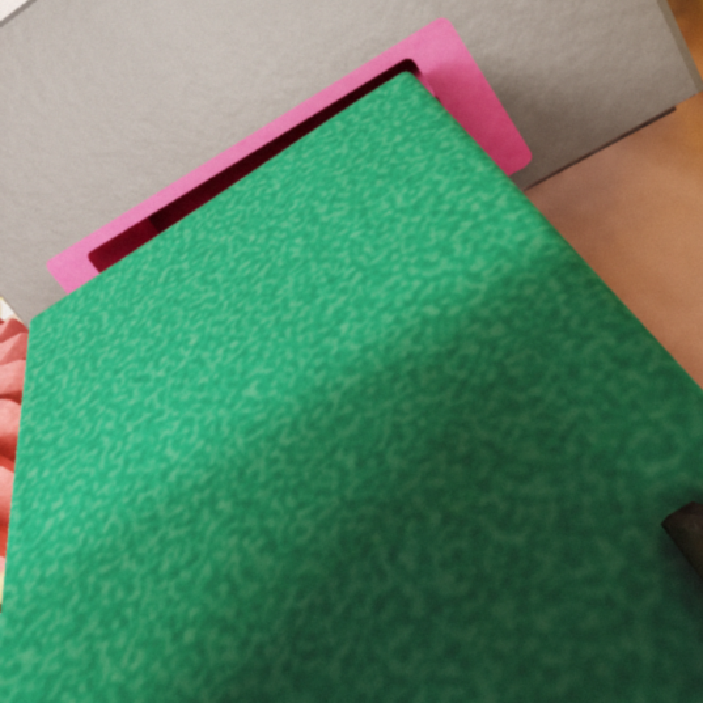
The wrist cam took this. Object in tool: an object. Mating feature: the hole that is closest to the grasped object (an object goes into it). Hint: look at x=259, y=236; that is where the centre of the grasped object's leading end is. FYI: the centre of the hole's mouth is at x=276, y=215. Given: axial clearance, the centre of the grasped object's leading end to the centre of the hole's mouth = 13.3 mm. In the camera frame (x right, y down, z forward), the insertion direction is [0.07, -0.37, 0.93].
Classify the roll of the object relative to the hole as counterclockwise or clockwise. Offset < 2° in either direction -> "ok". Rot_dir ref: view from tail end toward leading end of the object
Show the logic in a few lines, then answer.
Across its leading end, its midline runs from x=81, y=355 to x=443, y=114
Matched to the hole, that would run from x=84, y=357 to x=441, y=111
So it's rolled about 1° clockwise
So: ok
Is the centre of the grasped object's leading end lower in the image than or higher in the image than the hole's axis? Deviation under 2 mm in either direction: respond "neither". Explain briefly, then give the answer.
Leading end at x=259, y=236, hole at x=276, y=215
Gap along the axis ≈ 13.3 mm
Pushed straight in, it lands at x=280, y=213
Its miss has a component of 1.8 px toward the top of the picture
Scale that way ≈ 5.66 px/mm
Offset = 1.8 / 5.66 = 0.3 mm
So: neither
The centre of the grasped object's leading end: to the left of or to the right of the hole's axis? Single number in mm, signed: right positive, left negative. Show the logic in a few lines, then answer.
Leading end at x=259, y=236, hole at x=276, y=215
Gap along the axis ≈ 13.3 mm
Pushed straight in, it lands at x=280, y=213
Its miss has a component of 4.2 px right
Scale that way ≈ 5.75 px/mm
Offset = 4.2 / 5.75 = 0.7 mm
So: 0.7
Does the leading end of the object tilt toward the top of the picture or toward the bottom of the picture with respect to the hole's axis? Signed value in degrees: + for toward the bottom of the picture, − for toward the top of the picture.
-15
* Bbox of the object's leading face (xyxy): [28, 58, 469, 390]
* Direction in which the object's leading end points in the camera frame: [-0.33, -0.58, 0.74]
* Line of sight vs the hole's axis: 22°
